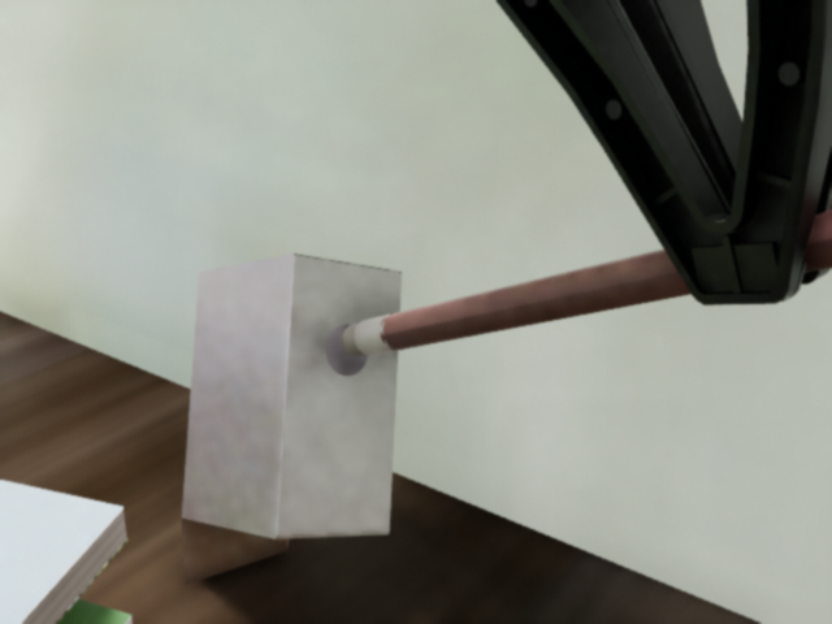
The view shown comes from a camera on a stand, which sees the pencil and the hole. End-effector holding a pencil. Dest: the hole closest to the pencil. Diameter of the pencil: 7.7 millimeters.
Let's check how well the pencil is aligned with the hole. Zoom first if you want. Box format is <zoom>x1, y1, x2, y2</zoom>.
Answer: <zoom>310, 250, 500, 440</zoom>
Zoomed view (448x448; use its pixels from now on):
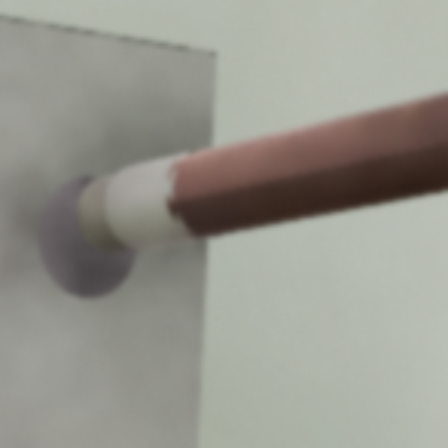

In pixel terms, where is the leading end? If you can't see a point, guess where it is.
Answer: (103, 216)

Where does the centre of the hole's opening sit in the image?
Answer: (89, 237)

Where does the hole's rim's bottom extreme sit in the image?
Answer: (92, 298)

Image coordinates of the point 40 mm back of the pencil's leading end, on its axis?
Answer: (392, 153)

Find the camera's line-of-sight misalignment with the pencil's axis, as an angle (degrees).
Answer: 35°

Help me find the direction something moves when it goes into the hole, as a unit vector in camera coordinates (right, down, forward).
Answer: [-0.63, 0.06, 0.78]

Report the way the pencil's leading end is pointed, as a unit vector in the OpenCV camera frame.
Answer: [-0.61, 0.14, 0.78]

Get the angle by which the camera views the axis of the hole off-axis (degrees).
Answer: 35°

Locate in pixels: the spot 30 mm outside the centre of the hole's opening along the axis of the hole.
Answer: (294, 226)

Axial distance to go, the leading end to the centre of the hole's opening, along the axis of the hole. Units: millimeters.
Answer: 5.1 mm

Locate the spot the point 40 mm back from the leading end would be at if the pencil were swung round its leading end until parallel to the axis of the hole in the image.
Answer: (398, 196)

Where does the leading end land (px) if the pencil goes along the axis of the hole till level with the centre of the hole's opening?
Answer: (71, 218)

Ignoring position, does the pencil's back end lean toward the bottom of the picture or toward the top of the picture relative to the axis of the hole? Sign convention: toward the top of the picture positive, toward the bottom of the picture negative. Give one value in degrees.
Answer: 5

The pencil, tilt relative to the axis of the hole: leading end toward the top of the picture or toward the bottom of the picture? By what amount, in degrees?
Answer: down, 5°

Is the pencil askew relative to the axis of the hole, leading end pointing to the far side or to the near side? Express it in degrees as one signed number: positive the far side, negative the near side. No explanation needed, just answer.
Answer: 0

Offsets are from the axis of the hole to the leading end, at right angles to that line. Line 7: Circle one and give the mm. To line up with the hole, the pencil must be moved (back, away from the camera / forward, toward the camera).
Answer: Back, away from the camera, 1.9 mm
